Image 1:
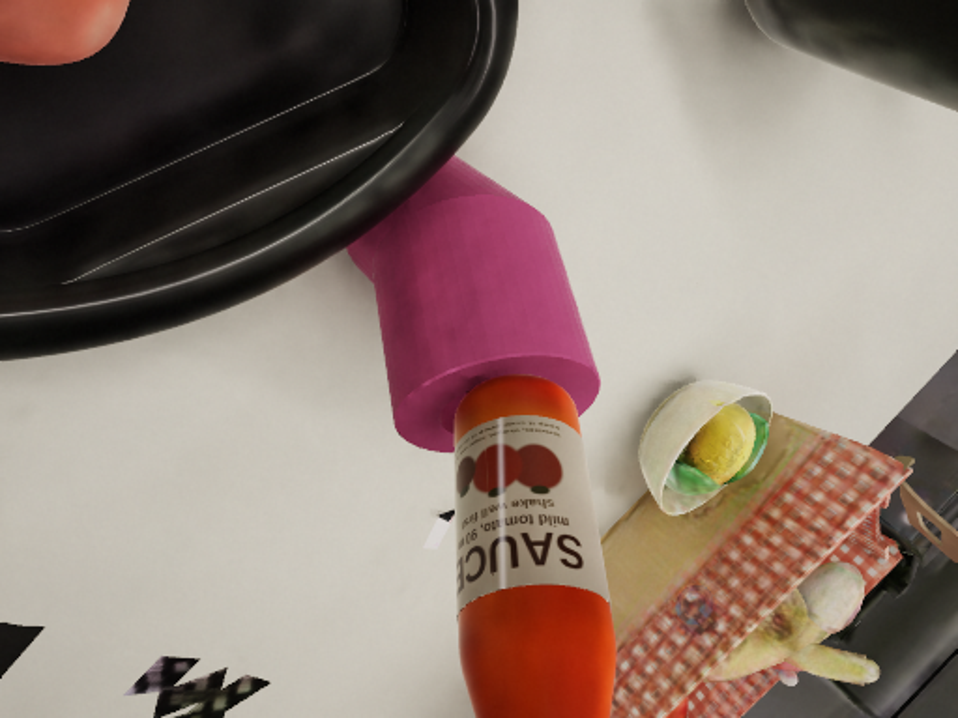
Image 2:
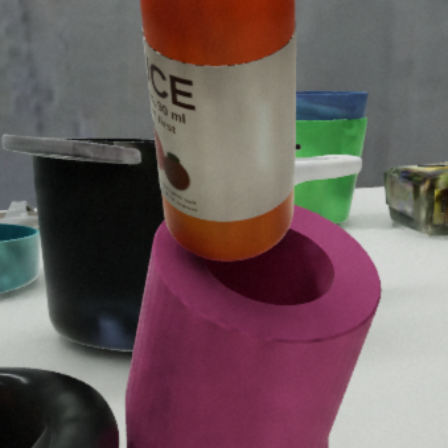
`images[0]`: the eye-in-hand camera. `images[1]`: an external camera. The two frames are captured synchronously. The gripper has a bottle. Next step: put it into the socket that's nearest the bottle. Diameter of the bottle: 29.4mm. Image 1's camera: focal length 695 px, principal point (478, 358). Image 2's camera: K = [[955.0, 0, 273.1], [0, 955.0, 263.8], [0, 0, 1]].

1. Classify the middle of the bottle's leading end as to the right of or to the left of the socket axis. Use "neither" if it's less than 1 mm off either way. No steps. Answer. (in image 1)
right

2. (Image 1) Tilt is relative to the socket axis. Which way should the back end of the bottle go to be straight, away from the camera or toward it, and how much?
Away from the camera, 13.0 degrees.

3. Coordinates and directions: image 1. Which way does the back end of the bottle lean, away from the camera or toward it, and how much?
Toward the camera, 13.0 degrees.

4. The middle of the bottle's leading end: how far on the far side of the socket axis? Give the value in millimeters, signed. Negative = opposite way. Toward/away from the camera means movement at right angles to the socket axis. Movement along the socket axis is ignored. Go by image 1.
-10

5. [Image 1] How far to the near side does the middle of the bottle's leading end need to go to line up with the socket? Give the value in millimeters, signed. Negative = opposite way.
-10

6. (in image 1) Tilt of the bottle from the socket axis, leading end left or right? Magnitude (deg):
right, 6.7°

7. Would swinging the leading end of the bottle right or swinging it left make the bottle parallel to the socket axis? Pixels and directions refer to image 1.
left
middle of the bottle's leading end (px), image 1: (514, 403)
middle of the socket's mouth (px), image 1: (499, 410)
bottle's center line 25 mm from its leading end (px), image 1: (522, 494)
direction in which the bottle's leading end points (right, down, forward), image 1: [-0.04, -0.74, 0.67]
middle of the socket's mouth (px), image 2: (269, 261)
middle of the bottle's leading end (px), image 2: (230, 228)
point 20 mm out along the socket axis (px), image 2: (289, 188)
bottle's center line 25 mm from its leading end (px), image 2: (225, 139)
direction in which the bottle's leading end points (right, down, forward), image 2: [0.01, 0.73, 0.69]
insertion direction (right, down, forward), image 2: [-0.22, 0.78, 0.59]
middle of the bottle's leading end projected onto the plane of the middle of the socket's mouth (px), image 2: (226, 241)
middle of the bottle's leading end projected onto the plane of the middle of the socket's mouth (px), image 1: (510, 389)

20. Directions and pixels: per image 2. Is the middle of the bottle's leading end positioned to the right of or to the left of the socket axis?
left

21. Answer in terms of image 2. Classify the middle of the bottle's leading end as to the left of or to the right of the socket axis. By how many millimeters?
left, 11 mm

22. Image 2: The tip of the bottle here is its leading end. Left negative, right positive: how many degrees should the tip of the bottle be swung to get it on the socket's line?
-12.2°

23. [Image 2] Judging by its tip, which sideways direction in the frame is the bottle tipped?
Right
